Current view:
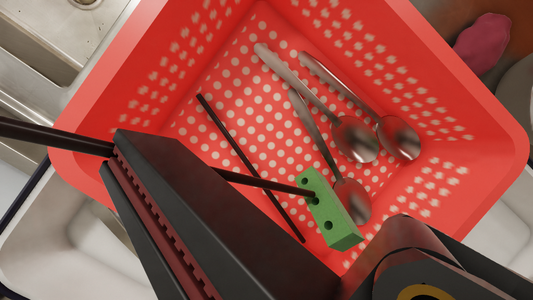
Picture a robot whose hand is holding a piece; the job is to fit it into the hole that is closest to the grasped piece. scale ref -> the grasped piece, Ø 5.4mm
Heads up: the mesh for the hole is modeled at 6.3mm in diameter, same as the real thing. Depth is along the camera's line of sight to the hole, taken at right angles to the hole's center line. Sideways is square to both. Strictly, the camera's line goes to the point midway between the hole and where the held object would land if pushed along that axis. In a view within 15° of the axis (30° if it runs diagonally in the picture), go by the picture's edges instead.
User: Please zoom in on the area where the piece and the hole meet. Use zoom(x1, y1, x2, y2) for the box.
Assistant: zoom(250, 170, 350, 270)
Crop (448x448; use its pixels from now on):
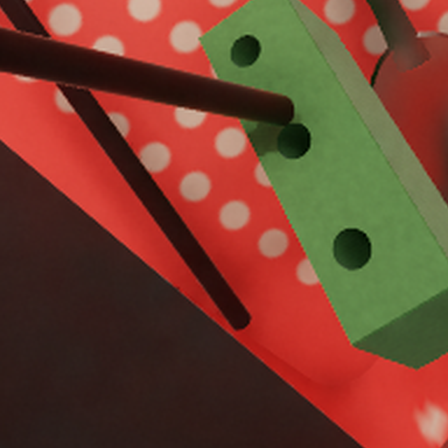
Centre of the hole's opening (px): [293, 141]
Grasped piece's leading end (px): [281, 110]
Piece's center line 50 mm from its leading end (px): [79, 66]
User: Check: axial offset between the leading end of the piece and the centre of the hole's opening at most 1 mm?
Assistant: No
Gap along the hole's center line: 0.0059 m
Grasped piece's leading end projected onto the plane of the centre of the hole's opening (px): [296, 121]
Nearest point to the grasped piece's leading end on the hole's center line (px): [278, 130]
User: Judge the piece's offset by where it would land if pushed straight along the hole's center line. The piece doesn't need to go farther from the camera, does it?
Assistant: No, it doesn't.
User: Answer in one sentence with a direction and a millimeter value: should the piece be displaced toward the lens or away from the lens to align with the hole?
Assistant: It should be displaced 1.5 mm toward the lens.
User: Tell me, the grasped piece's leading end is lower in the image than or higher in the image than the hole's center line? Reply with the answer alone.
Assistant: Higher
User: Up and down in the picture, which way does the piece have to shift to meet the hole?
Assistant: Down
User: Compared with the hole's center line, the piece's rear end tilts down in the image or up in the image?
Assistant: Down
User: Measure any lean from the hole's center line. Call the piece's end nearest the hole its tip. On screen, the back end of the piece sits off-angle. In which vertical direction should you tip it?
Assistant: Up
